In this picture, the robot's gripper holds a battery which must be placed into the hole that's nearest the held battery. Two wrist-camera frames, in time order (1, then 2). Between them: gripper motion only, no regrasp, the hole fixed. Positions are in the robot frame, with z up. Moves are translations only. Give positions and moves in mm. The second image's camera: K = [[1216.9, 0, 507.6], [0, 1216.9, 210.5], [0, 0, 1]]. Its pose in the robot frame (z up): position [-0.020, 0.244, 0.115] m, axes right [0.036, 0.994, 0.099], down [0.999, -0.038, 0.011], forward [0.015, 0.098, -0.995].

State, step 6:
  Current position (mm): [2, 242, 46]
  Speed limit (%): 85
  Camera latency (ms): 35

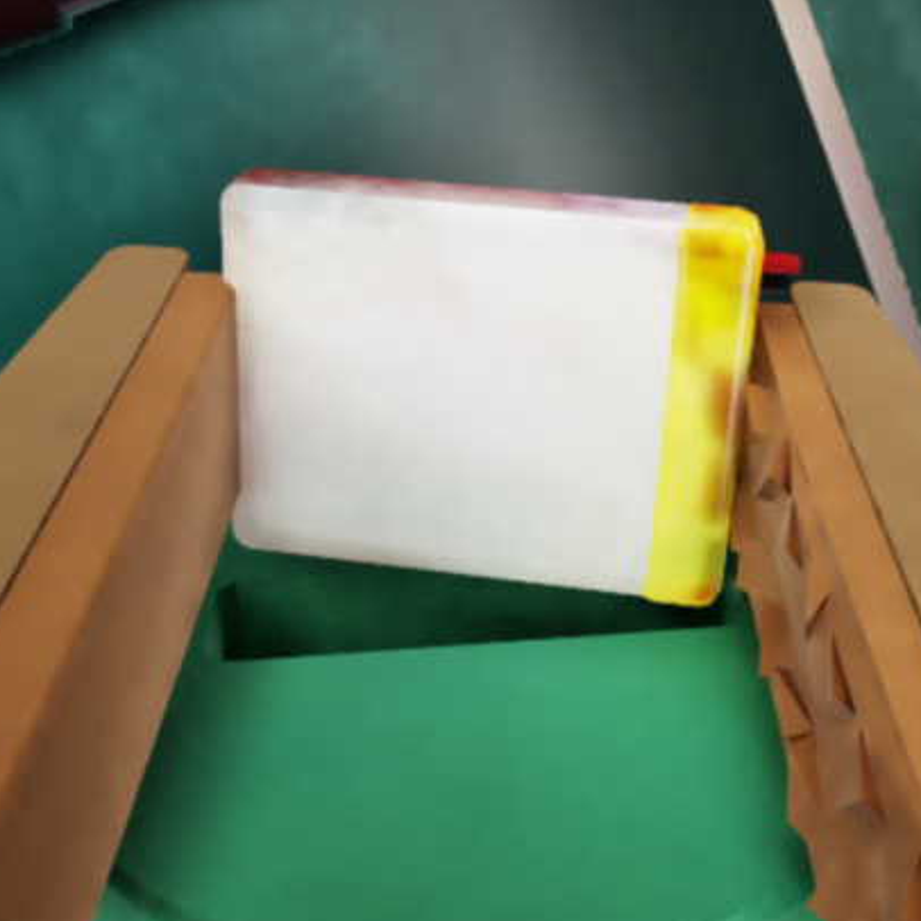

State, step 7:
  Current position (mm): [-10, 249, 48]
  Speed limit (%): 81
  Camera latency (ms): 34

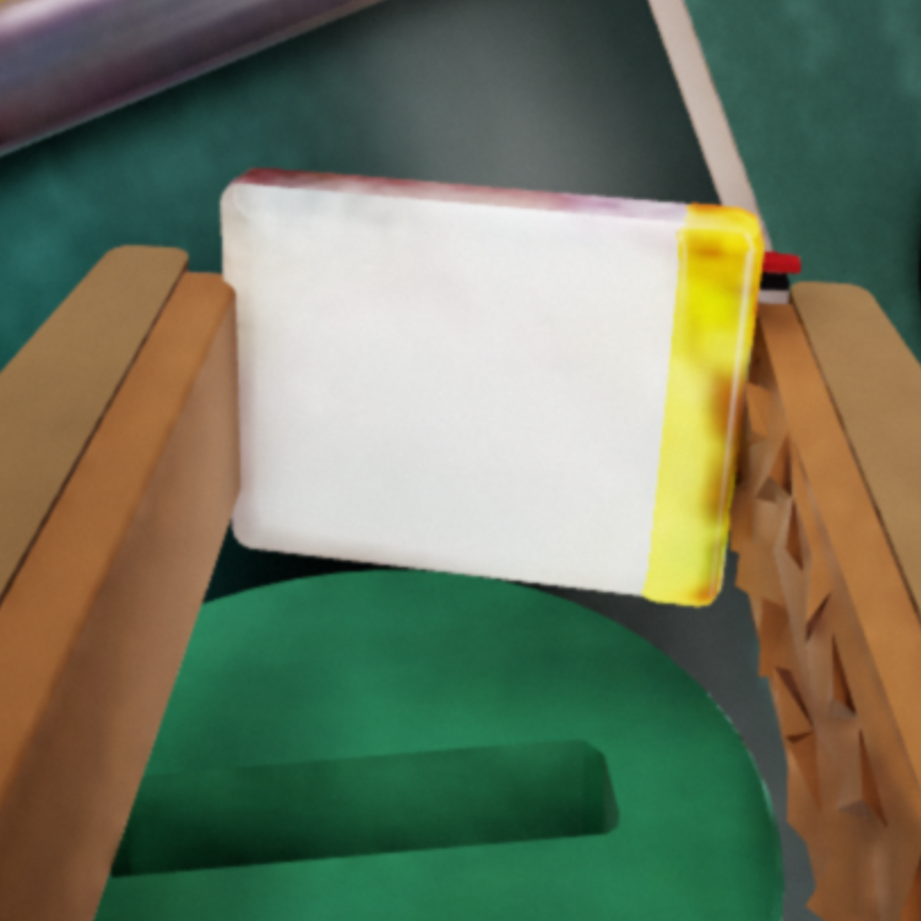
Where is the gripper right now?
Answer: [-10, 249, 48]
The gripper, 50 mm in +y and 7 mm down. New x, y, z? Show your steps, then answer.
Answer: Now at [-10, 249, 48]
Move by [0, 50, -7]
x: -10 + 0 = -10
y: 249 + 50 = 299
z: 48 - 7 = 41
Final answer: [-10, 299, 41]
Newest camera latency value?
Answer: 34 ms
